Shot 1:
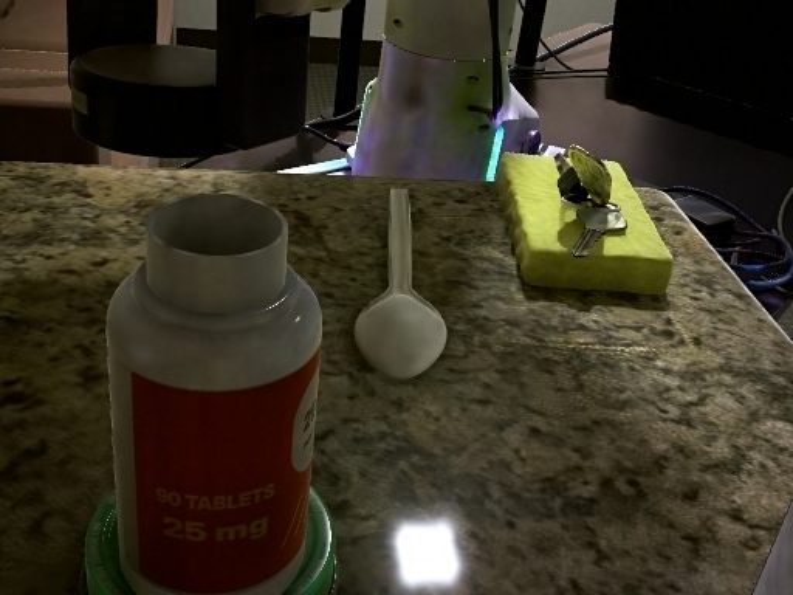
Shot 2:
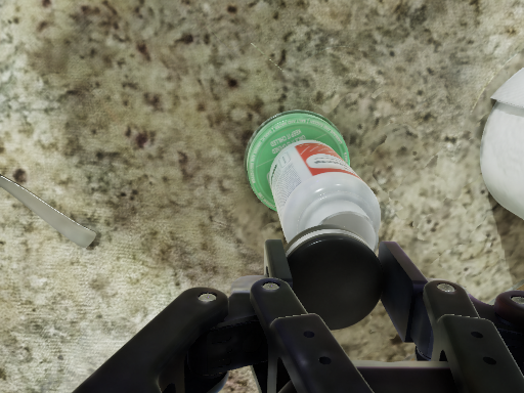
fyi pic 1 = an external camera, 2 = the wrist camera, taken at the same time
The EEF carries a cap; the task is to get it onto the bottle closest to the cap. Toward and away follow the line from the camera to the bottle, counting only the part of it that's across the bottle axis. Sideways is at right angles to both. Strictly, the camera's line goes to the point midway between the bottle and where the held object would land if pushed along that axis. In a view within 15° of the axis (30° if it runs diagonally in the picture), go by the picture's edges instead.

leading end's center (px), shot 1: [168, 129]
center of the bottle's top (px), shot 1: [217, 223]
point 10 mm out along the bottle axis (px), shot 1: [218, 183]
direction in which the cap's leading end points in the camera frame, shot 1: [-0.10, 0.89, 0.44]
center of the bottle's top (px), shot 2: [344, 243]
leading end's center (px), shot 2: [326, 269]
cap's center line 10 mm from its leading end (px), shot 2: [330, 280]
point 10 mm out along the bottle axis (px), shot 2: [350, 253]
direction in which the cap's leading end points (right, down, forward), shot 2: [-0.02, -0.28, 0.96]
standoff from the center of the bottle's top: 19.3 mm
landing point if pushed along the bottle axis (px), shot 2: [316, 247]
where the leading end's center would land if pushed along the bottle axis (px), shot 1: [170, 208]
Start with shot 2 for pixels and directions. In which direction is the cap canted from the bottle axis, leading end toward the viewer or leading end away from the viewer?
away
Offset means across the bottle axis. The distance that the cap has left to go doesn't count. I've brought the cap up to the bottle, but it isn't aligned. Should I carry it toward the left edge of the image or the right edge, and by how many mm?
The right edge, 12.0 mm
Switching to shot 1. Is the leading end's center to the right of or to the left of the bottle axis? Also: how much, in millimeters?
left, 10.5 mm
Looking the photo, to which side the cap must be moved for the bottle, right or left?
Right
